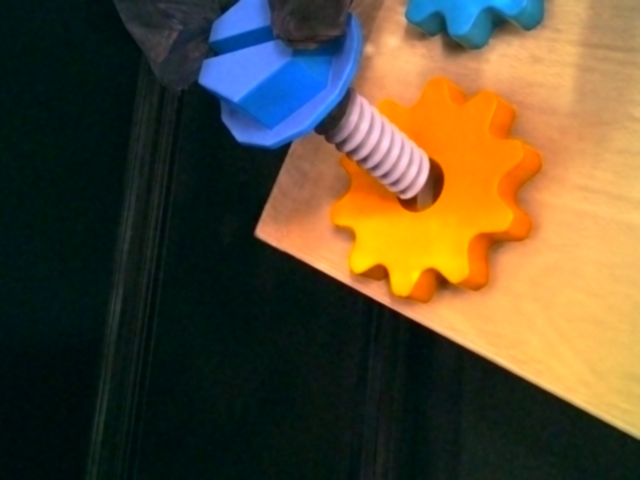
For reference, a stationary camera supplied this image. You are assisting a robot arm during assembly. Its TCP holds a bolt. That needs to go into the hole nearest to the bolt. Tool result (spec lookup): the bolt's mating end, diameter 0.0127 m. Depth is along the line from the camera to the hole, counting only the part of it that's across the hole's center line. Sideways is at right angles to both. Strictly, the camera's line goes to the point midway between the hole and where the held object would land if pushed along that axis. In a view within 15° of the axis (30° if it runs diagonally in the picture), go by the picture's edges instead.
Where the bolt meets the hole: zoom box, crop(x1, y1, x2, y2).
crop(250, 20, 500, 270)
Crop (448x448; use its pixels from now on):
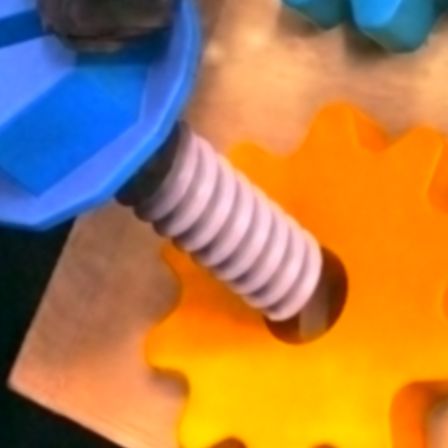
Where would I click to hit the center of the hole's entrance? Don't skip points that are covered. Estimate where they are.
[303, 295]
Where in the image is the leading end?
[291, 284]
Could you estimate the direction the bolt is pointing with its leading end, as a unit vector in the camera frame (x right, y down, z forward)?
[0.59, 0.39, 0.71]
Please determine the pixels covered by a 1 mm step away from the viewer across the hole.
6.0
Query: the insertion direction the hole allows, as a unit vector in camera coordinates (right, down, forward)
[0.64, 0.23, 0.74]
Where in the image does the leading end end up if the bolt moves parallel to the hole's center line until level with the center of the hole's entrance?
[307, 292]
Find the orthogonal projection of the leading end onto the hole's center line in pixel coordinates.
[287, 287]
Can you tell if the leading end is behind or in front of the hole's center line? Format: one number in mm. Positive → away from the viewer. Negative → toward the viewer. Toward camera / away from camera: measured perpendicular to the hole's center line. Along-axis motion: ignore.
-0.3
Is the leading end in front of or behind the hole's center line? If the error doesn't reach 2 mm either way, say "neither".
neither
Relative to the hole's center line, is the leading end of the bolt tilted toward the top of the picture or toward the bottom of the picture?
Down
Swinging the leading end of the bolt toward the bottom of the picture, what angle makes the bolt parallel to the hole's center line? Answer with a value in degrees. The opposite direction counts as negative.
-9
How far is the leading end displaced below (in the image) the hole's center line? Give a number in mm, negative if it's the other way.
-0.6
